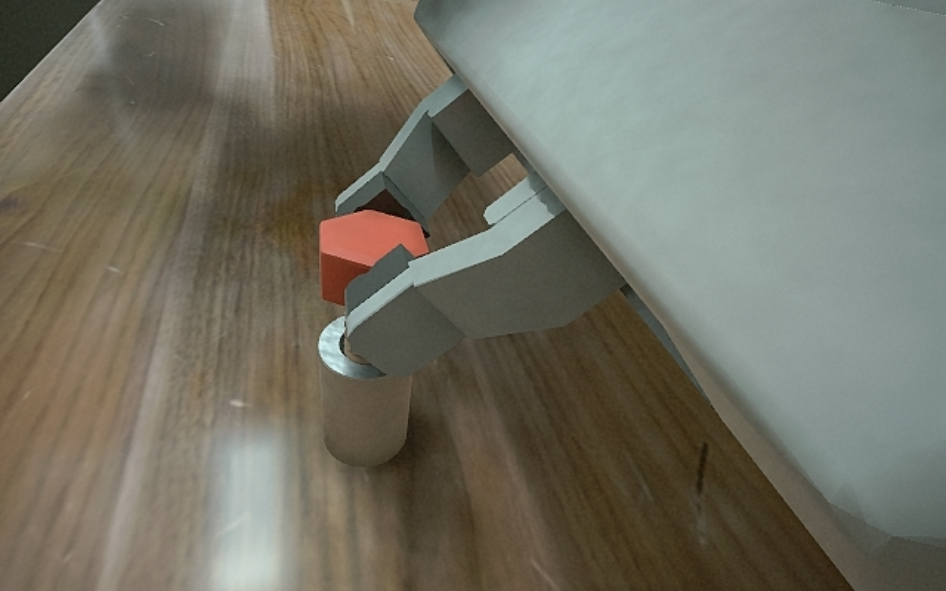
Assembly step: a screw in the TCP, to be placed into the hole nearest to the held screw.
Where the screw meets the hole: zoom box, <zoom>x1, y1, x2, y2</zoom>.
<zoom>240, 170, 490, 420</zoom>
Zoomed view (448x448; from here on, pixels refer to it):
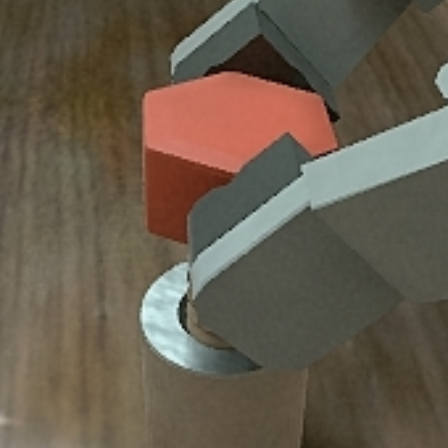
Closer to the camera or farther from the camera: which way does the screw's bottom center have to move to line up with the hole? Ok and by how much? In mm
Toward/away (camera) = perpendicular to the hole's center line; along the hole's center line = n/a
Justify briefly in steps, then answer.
Bottom at (230, 326), hole at (227, 310)
Gap along the axis ≈ 3.0 mm
Pushed straight in, it lands at (229, 341)
Its miss has a component of 30.7 px closer to the camera
Scale that way ≈ 4.9 px/mm
Offset = 30.7 / 4.9 = 6.3 mm
=> 6.3 mm farther
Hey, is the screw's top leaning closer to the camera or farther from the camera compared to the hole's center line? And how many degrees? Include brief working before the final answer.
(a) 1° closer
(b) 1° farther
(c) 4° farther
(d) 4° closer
If it were straight, the screw would be seen about 44° from end-on
It's seen about 48° from end-on
Its top leans 48 - 44 = 4° farther from the camera, so its bottom points closer to the camera
=> c
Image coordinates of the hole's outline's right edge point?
(277, 310)
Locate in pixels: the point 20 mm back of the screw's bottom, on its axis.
(235, 212)
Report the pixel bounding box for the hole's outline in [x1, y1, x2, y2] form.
[177, 276, 277, 347]
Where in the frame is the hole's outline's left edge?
(177, 310)
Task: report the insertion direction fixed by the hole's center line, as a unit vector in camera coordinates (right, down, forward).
[-0.14, 0.76, 0.63]
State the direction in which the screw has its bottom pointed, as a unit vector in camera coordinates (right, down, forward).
[-0.15, 0.81, 0.57]
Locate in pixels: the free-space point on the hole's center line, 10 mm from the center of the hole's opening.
(228, 261)
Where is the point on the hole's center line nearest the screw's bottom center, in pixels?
(228, 296)
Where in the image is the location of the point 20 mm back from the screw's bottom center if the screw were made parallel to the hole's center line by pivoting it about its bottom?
(232, 219)
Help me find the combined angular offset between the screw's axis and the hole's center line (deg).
4
